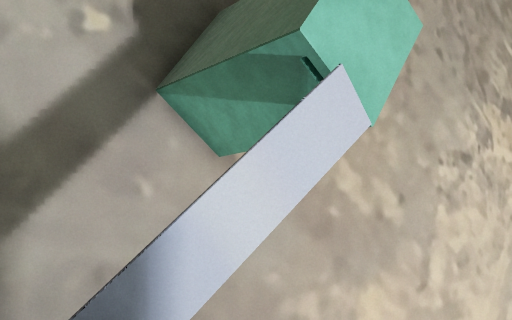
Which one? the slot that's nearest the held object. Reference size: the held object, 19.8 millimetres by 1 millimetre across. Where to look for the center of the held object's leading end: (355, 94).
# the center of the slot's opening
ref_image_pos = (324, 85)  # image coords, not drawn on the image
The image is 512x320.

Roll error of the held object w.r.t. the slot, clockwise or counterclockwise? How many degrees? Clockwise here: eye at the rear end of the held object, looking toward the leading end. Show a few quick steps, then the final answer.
Across its leading end, its midline runs from (340, 63) to (370, 123)
Matched to the slot, that would run from (339, 64) to (372, 123)
So it's rolled about 4° clockwise
So: Clockwise, 4°
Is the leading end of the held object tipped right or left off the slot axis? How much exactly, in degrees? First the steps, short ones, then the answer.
Leading end at (355, 94)
50 mm back along its center line: (231, 219)
If it were straight, that would be at (274, 245)
The difference has a component of 49.9 px left
At about 4.44 px/mm, that's 49.9 / 4.44 = 11.2 mm
Its rear end leans asin(11.2 / 50) = 13° that way, so its leading end points right
So: Right, 13°
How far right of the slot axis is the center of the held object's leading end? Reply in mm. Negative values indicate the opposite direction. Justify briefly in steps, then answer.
Leading end at (355, 94), slot at (324, 85)
Gap along the axis ≈ 4.2 mm
Pushed straight in, it lands at (361, 84)
Its miss has a component of 31.6 px right
Scale that way ≈ 3.58 px/mm
Offset = 31.6 / 3.58 = 8.8 mm
So: 8.8
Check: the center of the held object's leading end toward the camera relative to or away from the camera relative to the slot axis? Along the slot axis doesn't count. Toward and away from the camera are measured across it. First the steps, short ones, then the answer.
Leading end at (355, 94), slot at (324, 85)
Gap along the axis ≈ 4.2 mm
Pushed straight in, it lands at (361, 84)
Its miss has a component of 18.9 px toward the camera
Scale that way ≈ 2.42 px/mm
Offset = 18.9 / 2.42 = 7.8 mm
So: Toward
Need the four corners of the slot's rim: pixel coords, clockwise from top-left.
(299, 58), (306, 55), (348, 111), (341, 113)
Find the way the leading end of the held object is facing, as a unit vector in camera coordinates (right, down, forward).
[0.65, -0.63, 0.43]
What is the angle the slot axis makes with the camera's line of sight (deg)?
49°
